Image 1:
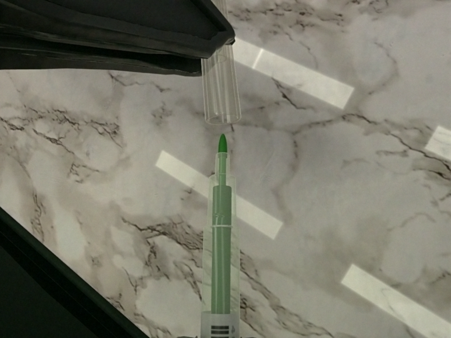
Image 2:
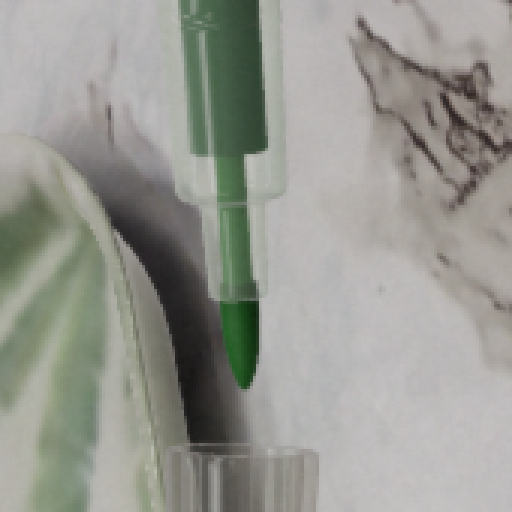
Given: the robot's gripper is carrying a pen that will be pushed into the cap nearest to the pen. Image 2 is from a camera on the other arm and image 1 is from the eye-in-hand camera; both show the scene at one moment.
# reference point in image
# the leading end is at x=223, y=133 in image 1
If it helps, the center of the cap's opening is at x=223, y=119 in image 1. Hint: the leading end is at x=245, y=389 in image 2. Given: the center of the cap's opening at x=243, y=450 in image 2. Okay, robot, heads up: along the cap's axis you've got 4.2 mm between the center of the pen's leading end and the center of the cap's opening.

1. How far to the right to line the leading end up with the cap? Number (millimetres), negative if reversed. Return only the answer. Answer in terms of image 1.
0
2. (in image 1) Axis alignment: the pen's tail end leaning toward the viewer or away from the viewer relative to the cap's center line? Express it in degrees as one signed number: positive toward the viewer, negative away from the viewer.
7
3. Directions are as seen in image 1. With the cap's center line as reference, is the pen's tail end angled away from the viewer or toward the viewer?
toward
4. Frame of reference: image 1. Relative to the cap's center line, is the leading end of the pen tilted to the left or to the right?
right
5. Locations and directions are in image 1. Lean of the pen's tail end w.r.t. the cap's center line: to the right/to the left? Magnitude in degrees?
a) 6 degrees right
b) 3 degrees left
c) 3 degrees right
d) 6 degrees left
d
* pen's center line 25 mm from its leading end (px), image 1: x=221, y=219
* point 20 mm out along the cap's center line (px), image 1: x=230, y=187
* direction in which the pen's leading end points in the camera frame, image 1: [0.01, -0.96, 0.28]
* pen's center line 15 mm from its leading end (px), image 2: x=230, y=166
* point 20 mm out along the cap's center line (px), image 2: x=251, y=153
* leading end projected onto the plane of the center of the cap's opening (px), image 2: x=243, y=451
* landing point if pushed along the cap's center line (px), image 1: x=221, y=119
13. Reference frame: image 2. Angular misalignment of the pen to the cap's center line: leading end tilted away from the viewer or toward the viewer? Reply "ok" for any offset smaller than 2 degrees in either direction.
away
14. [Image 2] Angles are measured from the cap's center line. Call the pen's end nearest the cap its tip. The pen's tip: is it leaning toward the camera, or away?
away
